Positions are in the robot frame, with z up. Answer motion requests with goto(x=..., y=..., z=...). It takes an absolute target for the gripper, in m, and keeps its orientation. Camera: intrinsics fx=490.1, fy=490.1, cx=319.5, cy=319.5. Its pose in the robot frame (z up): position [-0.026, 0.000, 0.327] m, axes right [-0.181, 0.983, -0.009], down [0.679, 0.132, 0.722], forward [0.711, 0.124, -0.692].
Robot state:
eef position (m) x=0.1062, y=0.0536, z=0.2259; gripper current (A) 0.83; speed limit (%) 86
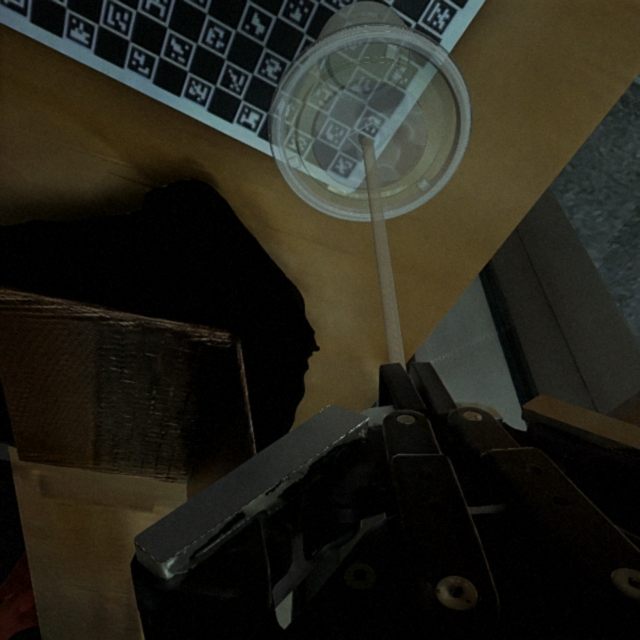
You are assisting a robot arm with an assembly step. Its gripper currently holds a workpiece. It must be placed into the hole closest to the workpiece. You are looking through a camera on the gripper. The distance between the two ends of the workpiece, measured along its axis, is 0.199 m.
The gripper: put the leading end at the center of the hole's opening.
goto(x=0.1064, y=0.0536, z=0.2246)
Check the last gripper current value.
0.83 A
